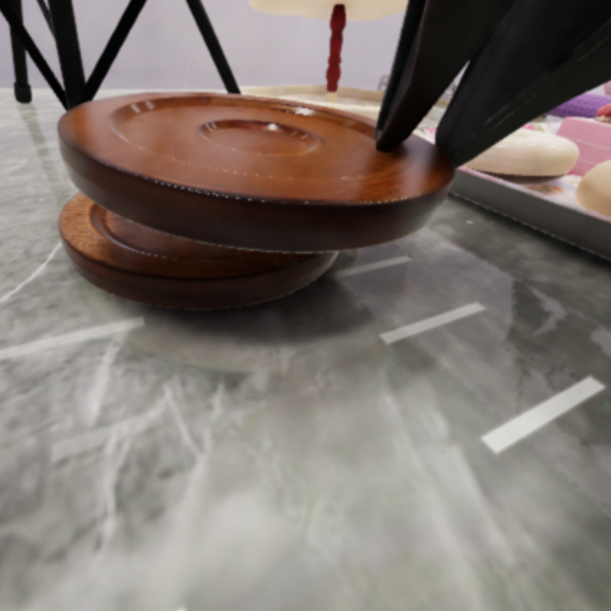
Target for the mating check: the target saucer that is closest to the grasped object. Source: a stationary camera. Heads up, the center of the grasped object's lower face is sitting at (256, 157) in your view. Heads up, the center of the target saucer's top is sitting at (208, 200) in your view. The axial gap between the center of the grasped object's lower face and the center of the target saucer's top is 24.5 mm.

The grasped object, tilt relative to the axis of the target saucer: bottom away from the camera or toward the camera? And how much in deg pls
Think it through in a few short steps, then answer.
If it were straight, the grasped object would be seen about 74° from end-on
It's seen about 72° from end-on
Its back end leans 74 - 72 = 2° toward the camera, so its bottom points away from the camera
So: away, 2°

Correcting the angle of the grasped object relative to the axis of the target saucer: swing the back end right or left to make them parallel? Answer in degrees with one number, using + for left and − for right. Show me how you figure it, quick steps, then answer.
Bottom at (256, 157)
10 mm back along its center line: (259, 127)
If it were straight, that would be at (257, 127)
The difference has a component of 1.8 px right
At about 3.14 px/mm, that's 1.8 / 3.14 = 0.6 mm
Its back end leans asin(0.6 / 10) = 3° that way, so its bottom points left
So: +3

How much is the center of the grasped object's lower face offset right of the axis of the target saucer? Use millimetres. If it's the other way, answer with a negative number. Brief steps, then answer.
Bottom at (256, 157), target saucer at (208, 200)
Gap along the axis ≈ 24.5 mm
Pushed straight on, it lands at (252, 223)
Its miss has a component of 43.7 px right
Scale that way ≈ 2.56 px/mm
Offset = 43.7 / 2.56 = 17.1 mm
So: +17.1

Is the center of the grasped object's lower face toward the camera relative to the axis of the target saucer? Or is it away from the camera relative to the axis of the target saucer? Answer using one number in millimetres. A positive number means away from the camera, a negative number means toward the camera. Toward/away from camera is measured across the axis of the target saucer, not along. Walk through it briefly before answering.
Bottom at (256, 157), target saucer at (208, 200)
Gap along the axis ≈ 24.5 mm
Pushed straight on, it lands at (252, 223)
Its miss has a component of 22.4 px toward the camera
Scale that way ≈ 1.07 px/mm
Offset = 22.4 / 1.07 = 20.9 mm
So: -20.9
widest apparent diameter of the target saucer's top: 288 px
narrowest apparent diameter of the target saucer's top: 118 px
